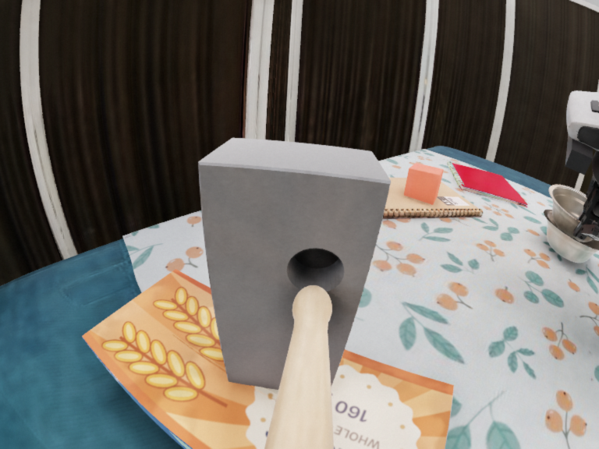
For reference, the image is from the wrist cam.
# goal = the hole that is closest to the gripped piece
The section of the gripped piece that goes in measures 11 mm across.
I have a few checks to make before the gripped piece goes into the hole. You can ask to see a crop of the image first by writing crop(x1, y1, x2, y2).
crop(210, 210, 440, 440)
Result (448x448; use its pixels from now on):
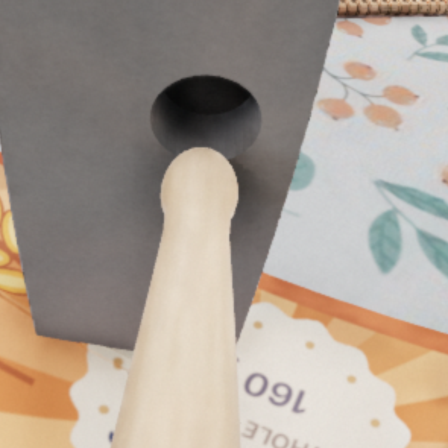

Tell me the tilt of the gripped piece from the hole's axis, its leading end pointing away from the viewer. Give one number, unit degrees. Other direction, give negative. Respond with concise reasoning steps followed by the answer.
Leading end at (202, 154)
30 mm back along its center line: (186, 340)
If it were straight, that would be at (191, 326)
The difference has a component of 15.9 px away from the viewer
At about 4.04 px/mm, that's 15.9 / 4.04 = 3.9 mm
Its back end leans asin(3.9 / 30) = 7° that way, so its leading end points toward the viewer
Answer: -7

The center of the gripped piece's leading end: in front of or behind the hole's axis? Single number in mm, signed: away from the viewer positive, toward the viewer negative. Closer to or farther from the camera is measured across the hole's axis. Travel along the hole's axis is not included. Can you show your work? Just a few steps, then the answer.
Leading end at (202, 154), hole at (205, 121)
Gap along the axis ≈ 0.9 mm
Pushed straight in, it lands at (202, 150)
Its miss has a component of 29.0 px away from the viewer
Scale that way ≈ 5.07 px/mm
Offset = 29.0 / 5.07 = 5.7 mm
Answer: +5.7
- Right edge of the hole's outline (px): (261, 124)
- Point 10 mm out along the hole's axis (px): (203, 168)
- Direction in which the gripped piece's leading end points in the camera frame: [0.09, -0.59, 0.80]
